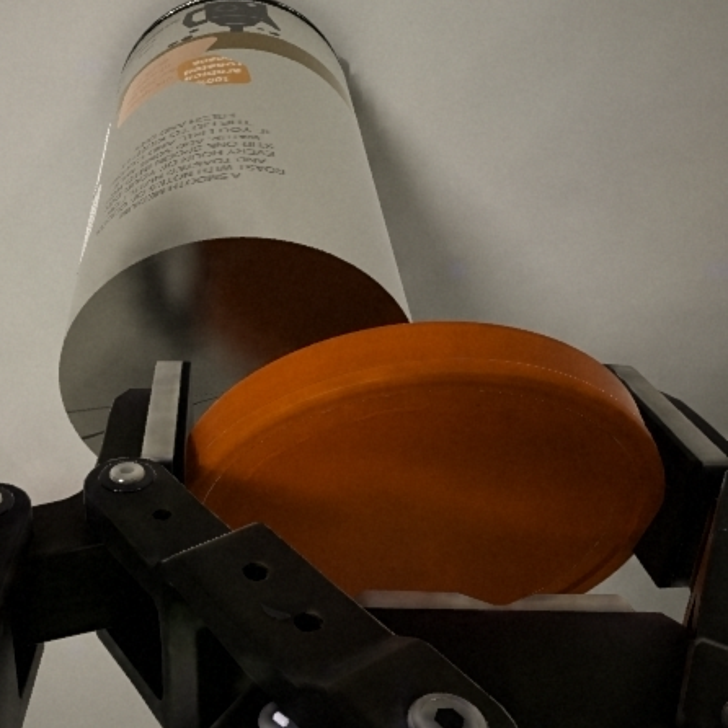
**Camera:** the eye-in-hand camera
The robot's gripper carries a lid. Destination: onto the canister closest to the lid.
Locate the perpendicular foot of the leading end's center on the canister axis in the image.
(242, 514)

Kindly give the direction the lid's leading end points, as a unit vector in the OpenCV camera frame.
[0.00, -0.72, 0.70]

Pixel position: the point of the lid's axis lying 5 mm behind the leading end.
(406, 512)

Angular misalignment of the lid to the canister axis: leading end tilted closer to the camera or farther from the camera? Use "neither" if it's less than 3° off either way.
Closer

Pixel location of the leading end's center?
(401, 487)

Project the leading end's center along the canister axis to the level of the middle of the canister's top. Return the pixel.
(375, 363)

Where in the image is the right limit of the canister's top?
(422, 369)

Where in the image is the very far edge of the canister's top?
(260, 506)

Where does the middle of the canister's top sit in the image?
(239, 390)

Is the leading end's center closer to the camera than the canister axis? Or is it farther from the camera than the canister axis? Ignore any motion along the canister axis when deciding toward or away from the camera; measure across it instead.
Closer

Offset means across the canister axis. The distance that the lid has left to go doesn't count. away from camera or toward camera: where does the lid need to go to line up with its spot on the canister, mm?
away from camera, 3.1 mm

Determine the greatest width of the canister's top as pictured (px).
364

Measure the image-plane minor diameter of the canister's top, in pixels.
269

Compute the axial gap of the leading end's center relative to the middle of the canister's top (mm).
31.8

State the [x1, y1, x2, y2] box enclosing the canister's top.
[57, 237, 422, 506]

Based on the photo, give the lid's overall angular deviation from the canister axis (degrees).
5
